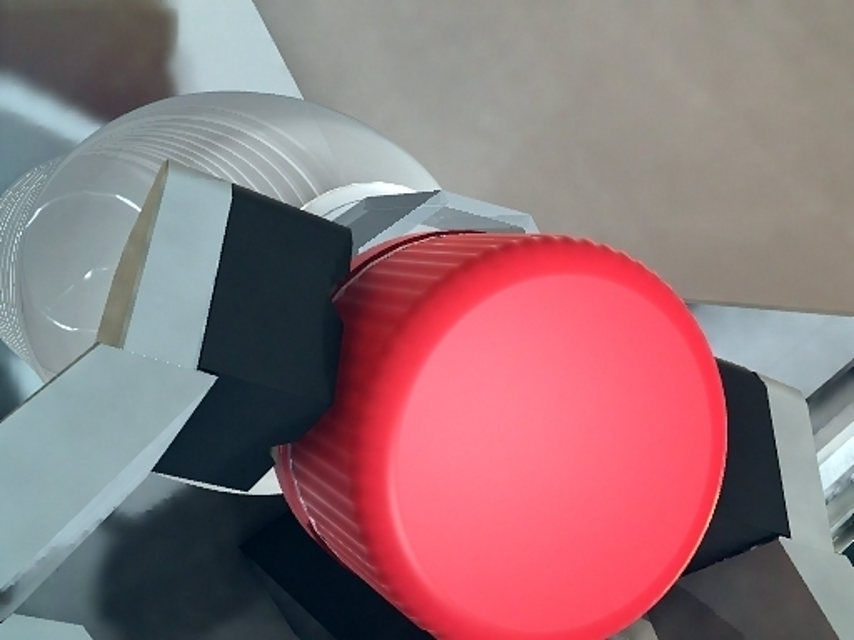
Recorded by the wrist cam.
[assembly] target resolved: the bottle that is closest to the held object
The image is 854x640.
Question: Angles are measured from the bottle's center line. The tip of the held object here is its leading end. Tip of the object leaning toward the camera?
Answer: No
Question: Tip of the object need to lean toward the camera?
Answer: Yes
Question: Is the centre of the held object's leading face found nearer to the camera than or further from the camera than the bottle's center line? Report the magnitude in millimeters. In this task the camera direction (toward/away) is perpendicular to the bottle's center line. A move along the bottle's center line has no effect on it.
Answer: nearer, 3 mm
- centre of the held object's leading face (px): x=440, y=408
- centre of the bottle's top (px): x=463, y=327
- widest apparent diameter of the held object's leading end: 355 px
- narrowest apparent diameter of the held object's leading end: 320 px
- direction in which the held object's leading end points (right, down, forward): [-0.39, -0.07, 0.92]
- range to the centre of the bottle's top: 9.5 cm
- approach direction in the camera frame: [-0.46, -0.07, 0.89]
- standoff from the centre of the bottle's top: 5 mm
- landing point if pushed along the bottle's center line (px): x=412, y=399
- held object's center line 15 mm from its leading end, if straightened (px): x=533, y=438
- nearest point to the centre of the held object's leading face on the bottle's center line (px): x=492, y=331
